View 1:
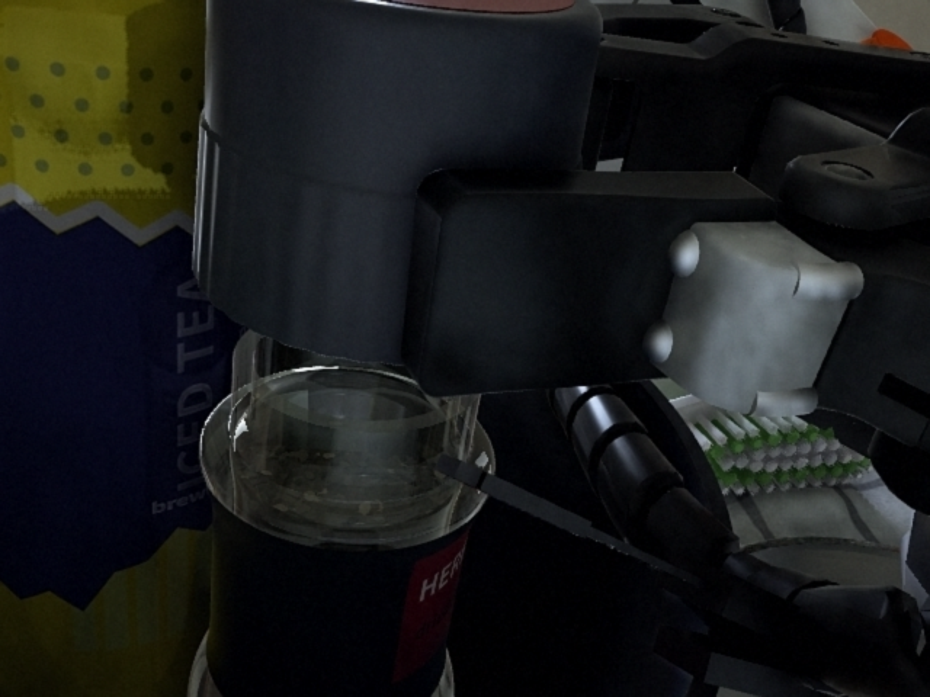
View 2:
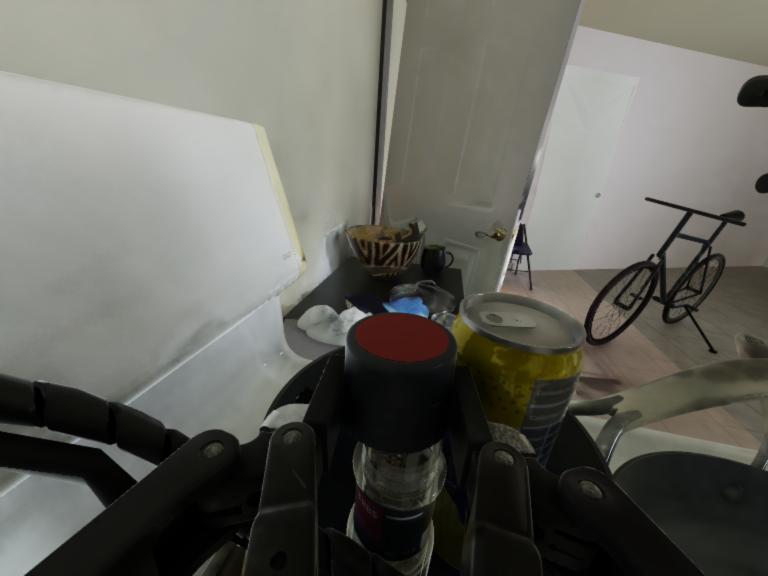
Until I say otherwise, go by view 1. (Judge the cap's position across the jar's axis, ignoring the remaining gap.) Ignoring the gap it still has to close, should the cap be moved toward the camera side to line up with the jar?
No

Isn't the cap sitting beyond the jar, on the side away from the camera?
No

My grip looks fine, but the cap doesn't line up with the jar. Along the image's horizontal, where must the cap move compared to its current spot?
To the left of it.

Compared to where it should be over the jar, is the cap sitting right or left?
right

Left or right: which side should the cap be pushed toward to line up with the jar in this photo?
left
